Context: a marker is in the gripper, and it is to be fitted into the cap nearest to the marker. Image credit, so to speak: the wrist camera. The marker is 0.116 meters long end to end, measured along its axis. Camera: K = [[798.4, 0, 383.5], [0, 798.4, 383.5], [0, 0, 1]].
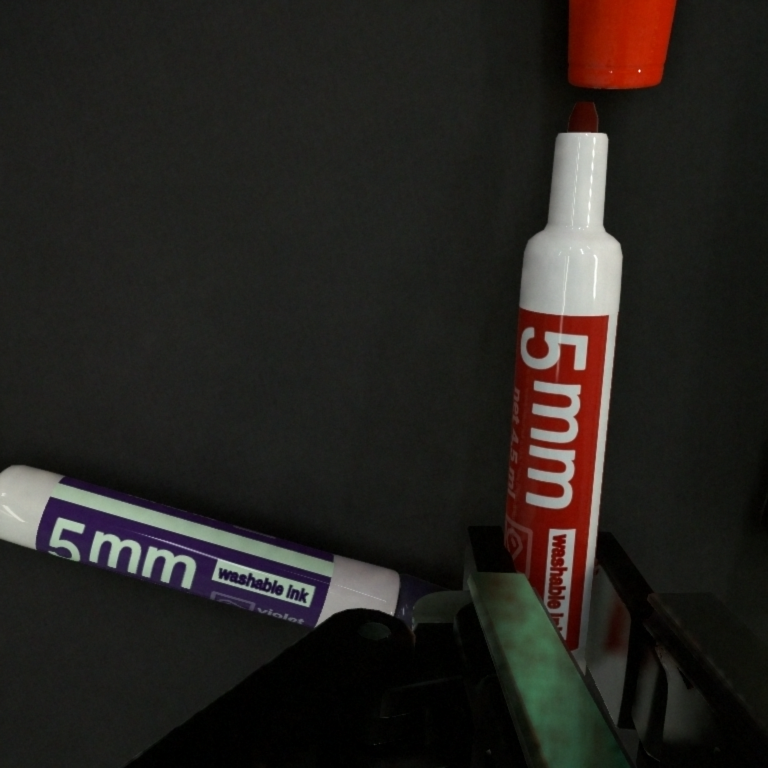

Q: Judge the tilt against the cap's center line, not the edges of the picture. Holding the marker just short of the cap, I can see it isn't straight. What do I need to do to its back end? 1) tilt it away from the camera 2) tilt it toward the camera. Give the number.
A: 1
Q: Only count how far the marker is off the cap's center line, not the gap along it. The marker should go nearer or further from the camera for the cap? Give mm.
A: Further, 6.0 mm.
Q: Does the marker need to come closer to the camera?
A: No.
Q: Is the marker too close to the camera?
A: Yes.
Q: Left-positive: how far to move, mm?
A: -4.5 mm
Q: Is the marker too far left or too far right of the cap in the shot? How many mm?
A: Left, 4.5 mm
